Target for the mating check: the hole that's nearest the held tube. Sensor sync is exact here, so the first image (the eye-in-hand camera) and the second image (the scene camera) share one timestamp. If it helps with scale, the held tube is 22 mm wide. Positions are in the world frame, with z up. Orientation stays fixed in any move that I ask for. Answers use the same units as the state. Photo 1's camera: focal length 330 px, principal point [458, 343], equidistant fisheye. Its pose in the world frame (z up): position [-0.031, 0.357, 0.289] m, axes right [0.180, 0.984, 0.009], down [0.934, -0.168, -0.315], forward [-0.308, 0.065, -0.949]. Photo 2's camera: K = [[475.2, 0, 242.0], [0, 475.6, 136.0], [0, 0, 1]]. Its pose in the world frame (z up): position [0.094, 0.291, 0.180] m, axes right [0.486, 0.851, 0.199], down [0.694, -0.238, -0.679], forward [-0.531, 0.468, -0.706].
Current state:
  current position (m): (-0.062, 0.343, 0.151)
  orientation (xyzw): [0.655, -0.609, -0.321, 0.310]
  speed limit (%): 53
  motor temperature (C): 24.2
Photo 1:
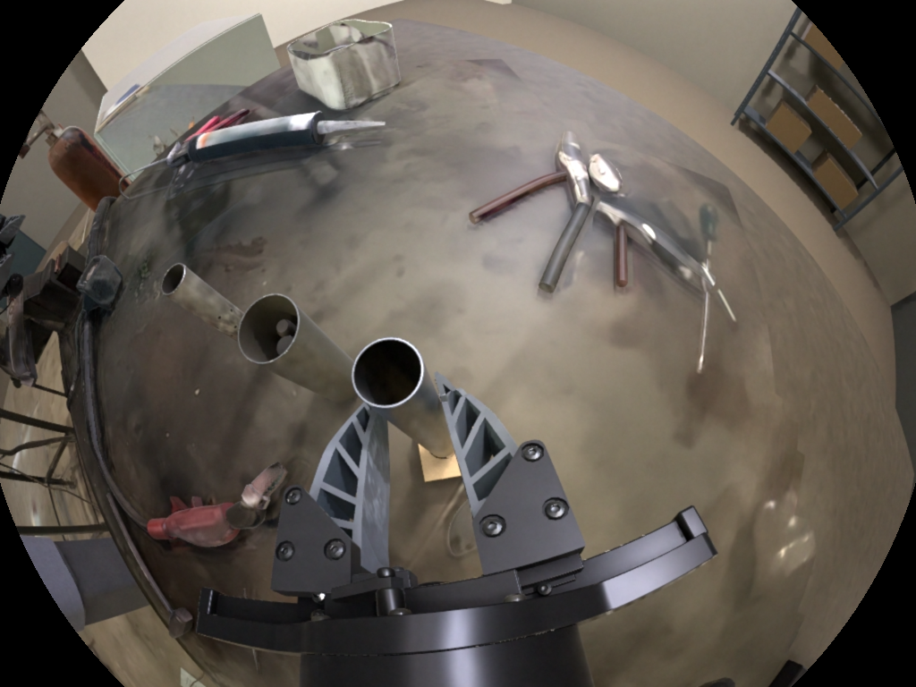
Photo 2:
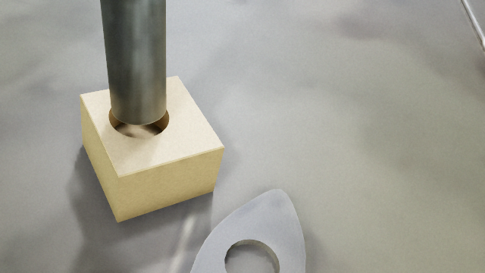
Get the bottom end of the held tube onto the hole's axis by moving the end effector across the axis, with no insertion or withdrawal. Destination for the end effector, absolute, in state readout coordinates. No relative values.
(-0.062, 0.343, 0.151)
